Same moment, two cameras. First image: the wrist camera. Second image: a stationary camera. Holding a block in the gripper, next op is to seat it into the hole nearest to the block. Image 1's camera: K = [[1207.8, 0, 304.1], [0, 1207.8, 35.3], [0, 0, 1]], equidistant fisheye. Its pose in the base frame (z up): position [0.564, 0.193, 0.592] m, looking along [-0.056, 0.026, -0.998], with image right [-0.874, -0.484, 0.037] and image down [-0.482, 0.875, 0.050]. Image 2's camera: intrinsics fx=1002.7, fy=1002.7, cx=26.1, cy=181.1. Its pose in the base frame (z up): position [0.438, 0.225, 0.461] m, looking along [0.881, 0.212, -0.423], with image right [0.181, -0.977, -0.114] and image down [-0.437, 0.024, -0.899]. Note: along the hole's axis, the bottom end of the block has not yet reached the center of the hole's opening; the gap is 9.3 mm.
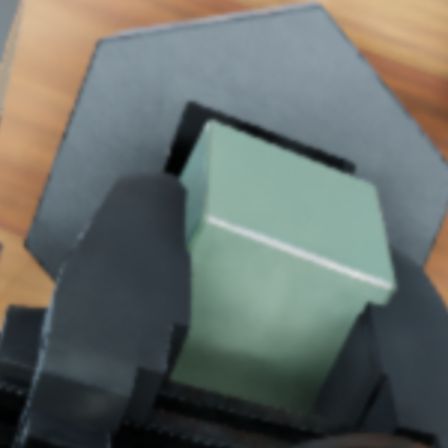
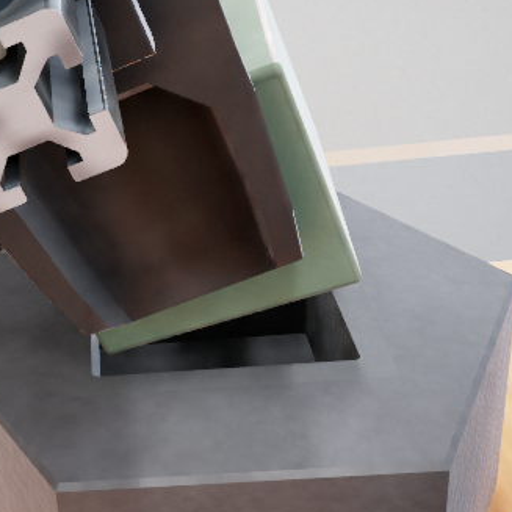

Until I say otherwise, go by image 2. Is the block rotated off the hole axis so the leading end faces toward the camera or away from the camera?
away

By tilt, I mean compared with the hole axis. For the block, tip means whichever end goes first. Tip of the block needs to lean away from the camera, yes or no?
No

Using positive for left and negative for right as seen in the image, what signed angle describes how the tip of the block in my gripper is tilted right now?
-18°

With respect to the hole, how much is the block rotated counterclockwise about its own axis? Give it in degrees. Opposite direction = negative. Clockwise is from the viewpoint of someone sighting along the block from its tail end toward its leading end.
-4

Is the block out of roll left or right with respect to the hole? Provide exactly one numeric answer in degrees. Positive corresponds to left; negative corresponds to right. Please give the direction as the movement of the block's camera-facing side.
4

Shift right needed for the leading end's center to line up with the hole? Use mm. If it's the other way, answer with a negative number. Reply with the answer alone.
-1.5

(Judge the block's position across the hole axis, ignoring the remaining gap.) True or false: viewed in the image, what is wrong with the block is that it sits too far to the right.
True

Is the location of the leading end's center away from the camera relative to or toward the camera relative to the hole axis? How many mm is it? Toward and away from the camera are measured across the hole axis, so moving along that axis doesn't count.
toward, 2.0 mm
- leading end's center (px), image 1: (254, 223)
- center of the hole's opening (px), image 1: (240, 214)
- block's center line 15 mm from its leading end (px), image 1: (256, 277)
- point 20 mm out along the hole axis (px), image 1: (238, 240)
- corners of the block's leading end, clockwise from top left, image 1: (208, 116), (377, 184), (297, 319), (136, 260)
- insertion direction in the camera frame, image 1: [-0.04, -0.05, 1.00]
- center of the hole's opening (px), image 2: (209, 296)
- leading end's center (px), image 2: (219, 239)
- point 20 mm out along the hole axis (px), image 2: (203, 152)
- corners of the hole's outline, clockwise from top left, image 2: (89, 247), (305, 230), (361, 359), (91, 377)
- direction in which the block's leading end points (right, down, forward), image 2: [0.43, 0.75, 0.50]
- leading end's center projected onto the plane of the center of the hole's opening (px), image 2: (221, 305)
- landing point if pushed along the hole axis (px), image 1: (255, 212)

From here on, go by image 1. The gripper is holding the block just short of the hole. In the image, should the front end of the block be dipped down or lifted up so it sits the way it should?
down

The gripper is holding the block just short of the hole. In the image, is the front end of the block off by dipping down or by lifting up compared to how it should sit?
up

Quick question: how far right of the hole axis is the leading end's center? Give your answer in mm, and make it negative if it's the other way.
2.4

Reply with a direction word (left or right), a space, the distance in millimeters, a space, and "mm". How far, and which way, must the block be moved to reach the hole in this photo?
left 2.4 mm

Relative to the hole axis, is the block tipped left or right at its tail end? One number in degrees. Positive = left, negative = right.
-1
